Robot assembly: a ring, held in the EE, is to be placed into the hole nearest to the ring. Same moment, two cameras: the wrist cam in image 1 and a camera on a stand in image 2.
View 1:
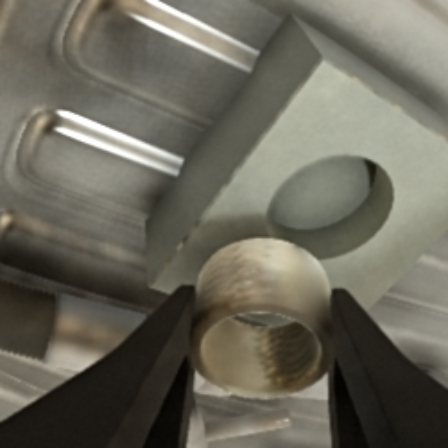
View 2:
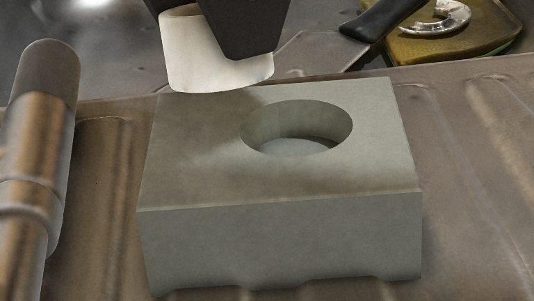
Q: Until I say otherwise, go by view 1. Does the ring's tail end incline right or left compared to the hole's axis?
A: left
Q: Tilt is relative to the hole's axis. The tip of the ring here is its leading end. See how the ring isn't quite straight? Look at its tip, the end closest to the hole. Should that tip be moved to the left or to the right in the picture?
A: Left
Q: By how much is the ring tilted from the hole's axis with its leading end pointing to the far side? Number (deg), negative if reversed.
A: 9
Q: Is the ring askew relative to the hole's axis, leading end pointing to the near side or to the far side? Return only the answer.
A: far side
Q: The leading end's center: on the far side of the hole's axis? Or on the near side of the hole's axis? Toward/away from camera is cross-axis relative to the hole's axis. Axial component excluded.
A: far side
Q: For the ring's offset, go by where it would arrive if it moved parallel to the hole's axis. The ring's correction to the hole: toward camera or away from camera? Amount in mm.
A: Toward camera, 4.7 mm.
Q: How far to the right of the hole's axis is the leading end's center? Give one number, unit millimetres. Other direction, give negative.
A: -20.8
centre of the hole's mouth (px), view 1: (331, 211)
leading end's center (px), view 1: (263, 288)
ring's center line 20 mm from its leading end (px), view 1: (260, 355)
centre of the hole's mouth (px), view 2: (295, 126)
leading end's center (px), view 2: (222, 79)
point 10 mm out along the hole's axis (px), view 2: (293, 94)
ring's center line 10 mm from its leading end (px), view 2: (217, 44)
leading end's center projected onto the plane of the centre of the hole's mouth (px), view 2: (226, 115)
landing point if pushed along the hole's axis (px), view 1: (254, 254)
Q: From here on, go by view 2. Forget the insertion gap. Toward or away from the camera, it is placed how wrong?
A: Too far away from the camera
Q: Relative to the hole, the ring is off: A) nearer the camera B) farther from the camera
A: B
